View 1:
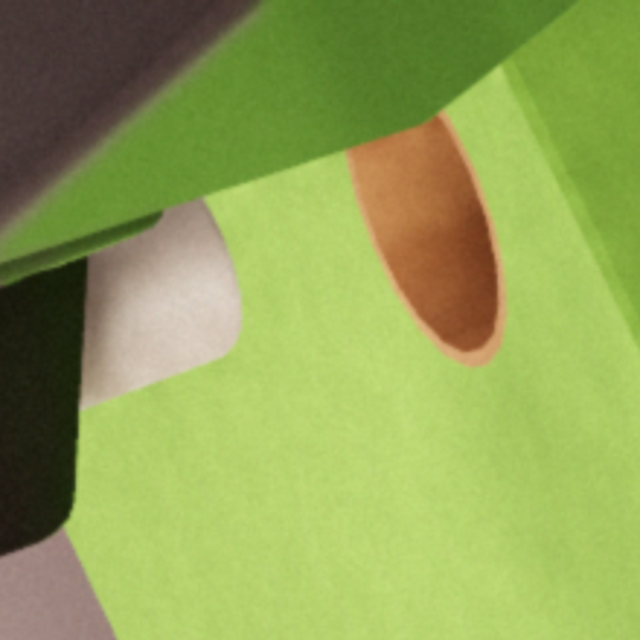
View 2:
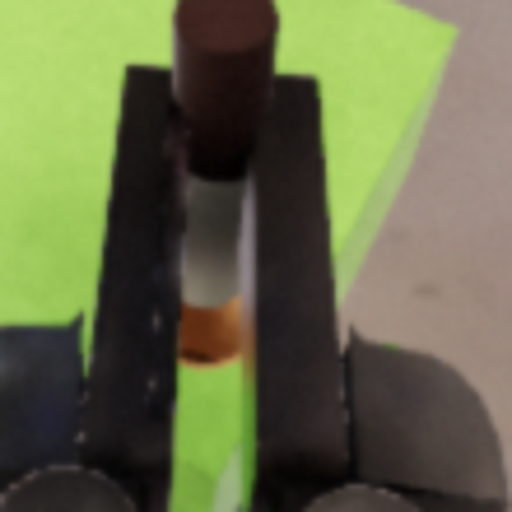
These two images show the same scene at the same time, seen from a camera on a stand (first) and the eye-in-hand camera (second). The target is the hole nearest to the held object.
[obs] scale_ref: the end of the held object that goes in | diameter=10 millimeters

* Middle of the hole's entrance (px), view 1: [423, 209]
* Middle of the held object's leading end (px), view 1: [198, 257]
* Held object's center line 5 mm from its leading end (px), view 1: [109, 290]
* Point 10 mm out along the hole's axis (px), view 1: [248, 273]
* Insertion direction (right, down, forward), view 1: [0.86, -0.35, 0.36]
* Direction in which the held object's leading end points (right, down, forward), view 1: [0.85, -0.36, 0.38]
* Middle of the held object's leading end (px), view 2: [205, 272]
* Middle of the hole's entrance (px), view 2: [201, 306]
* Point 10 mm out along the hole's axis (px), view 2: [207, 265]
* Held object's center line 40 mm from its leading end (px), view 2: [231, 46]
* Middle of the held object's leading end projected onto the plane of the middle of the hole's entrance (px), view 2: [196, 327]
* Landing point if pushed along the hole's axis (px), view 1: [429, 172]
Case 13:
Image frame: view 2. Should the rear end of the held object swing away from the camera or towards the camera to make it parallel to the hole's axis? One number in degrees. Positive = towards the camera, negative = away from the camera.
-1
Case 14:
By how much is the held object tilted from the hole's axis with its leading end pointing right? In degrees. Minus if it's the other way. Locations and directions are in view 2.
1
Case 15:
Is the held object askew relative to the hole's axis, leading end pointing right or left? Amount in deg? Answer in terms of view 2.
Right, 1 degree
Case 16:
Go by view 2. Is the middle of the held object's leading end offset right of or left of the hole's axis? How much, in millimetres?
Left, 0.2 mm
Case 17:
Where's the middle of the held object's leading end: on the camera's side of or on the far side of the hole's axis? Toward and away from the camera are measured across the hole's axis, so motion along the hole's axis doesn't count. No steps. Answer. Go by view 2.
Camera's side
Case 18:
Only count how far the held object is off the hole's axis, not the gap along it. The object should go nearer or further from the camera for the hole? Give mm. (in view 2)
Further, 2.9 mm.
